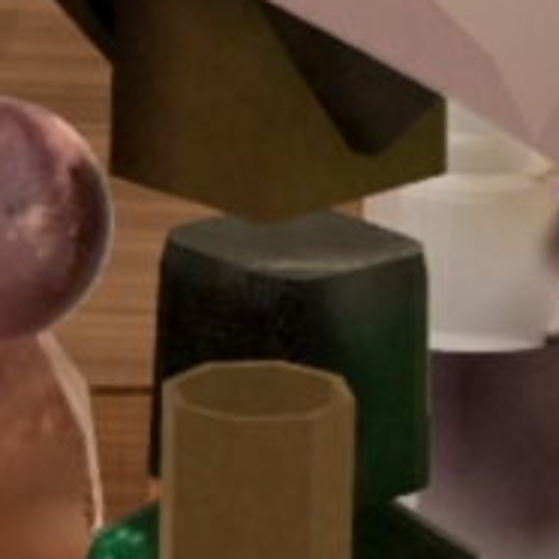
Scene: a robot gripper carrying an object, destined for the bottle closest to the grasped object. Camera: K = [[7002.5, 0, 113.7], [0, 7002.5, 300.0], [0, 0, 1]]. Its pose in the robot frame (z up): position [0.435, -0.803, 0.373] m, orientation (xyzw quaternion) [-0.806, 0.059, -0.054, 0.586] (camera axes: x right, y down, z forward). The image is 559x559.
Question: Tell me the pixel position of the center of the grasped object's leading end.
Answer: (277,172)
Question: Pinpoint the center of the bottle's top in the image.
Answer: (258,390)
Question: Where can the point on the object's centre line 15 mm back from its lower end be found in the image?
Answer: (279,50)
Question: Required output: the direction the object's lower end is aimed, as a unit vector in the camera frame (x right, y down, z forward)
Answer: [-0.01, 0.95, 0.32]
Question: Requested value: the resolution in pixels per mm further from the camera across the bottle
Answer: 2.7
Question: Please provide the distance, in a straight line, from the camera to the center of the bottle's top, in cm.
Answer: 84.0 cm
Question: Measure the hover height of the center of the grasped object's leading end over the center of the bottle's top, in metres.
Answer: 0.0294 m
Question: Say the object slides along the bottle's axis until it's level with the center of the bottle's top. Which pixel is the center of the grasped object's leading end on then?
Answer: (271,409)
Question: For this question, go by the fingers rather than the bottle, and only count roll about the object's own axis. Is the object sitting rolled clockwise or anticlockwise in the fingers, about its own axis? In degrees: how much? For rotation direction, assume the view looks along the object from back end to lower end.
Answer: Clockwise, 7.7°
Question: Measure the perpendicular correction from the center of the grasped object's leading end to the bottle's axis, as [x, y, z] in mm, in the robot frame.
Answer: [-0.3, 7.0, 0.0]
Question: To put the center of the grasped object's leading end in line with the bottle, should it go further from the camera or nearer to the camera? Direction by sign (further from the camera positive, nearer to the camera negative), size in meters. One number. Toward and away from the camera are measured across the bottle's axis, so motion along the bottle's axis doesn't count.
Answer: 0.0068
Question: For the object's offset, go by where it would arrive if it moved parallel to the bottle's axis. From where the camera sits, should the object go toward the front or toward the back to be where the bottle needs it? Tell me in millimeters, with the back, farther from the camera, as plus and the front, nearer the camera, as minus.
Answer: +6.8 mm
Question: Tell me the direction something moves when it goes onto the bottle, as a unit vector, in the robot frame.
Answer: [0.00, 0.00, -1.00]
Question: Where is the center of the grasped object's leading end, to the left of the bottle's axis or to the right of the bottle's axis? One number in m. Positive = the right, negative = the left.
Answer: 0.0016
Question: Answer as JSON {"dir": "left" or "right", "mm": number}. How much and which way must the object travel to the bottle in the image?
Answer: {"dir": "left", "mm": 1.6}
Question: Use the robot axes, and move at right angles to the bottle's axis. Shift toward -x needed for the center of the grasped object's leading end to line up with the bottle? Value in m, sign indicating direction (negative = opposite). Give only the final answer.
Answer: 0.0003
